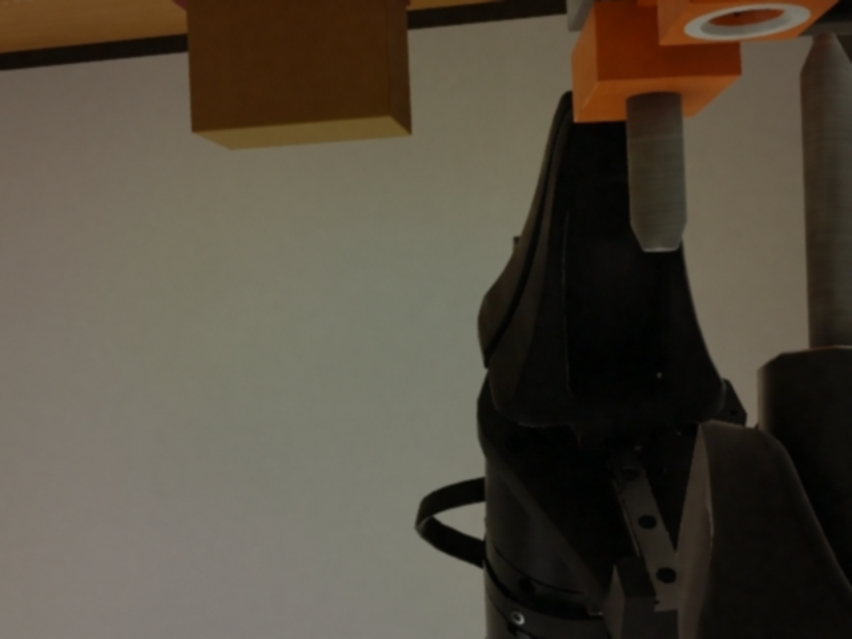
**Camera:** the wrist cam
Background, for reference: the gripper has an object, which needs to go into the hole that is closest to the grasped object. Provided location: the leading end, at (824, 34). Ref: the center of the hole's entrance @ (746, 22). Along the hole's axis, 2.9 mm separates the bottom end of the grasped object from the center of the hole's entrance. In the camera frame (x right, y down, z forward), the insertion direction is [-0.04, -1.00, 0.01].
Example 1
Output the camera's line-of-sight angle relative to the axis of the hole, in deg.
75
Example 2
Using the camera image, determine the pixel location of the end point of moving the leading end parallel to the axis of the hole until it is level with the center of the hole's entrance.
(823, 10)
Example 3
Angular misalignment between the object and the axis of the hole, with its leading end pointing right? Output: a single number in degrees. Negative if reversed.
+1
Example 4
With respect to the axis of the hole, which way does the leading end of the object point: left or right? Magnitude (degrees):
1° right
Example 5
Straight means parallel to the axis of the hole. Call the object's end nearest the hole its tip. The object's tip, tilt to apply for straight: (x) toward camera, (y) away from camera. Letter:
x
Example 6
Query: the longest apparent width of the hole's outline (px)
86
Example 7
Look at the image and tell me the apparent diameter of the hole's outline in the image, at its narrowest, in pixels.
22
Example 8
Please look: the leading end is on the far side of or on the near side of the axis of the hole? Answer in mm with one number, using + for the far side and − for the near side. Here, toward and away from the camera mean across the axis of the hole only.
-0.7
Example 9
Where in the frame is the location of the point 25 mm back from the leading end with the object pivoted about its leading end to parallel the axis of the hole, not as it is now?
(834, 241)
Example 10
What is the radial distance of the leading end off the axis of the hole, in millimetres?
9.0
